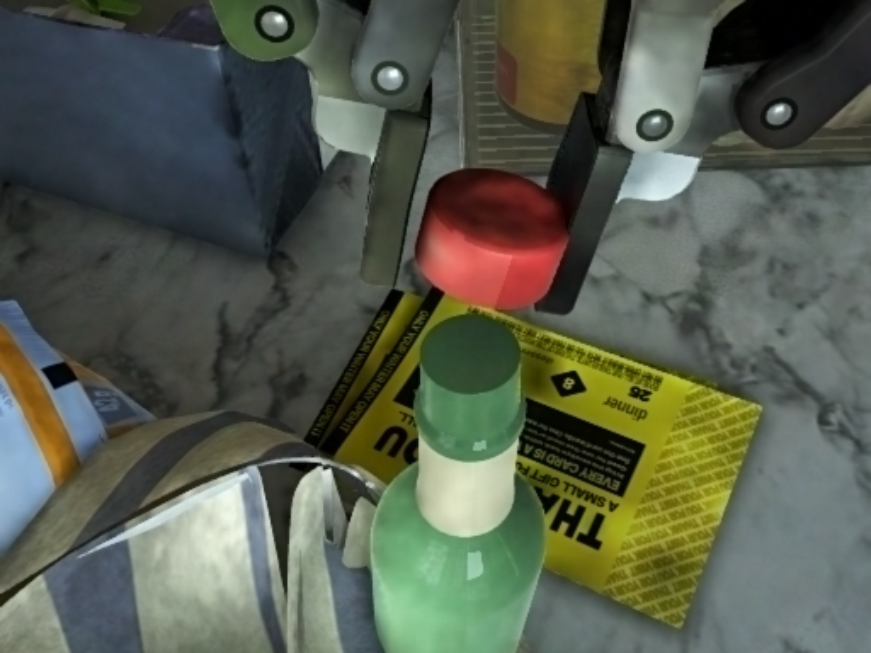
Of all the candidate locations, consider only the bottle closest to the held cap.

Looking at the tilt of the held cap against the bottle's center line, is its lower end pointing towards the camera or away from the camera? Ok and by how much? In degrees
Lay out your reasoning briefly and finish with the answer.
Lower end at x=483, y=262
10 mm back along its center line: x=496, y=220
If it were straight, that would be at x=483, y=224
The difference has a component of 5.5 px away from the camera
At about 3.94 px/mm, that's 5.5 / 3.94 = 1.4 mm
Its tail end leans asin(1.4 / 10) = 8° that way, so its lower end points towards the camera
=> towards, 8 degrees
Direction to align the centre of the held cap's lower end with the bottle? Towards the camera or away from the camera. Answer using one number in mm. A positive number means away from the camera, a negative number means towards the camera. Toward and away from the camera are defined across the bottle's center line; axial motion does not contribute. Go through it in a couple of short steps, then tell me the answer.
Lower end at x=483, y=262, bottle at x=470, y=352
Gap along the axis ≈ 24.0 mm
Pushed straight on, it lands at x=483, y=342
Its miss has a component of 9.9 px away from the camera
Scale that way ≈ 3.84 px/mm
Offset = 9.9 / 3.84 = 2.6 mm
=> -2.6
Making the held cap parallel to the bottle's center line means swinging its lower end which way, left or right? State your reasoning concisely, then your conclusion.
Lower end at x=483, y=262
10 mm back along its center line: x=496, y=220
If it were straight, that would be at x=483, y=224
The difference has a component of 13.5 px right
At about 5.6 px/mm, that's 13.5 / 5.6 = 2.4 mm
Its tail end leans asin(2.4 / 10) = 14° that way, so its lower end points left
=> right
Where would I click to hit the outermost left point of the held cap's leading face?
x=414, y=250
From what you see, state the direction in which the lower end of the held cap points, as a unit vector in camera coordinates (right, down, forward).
[-0.21, 0.72, 0.67]
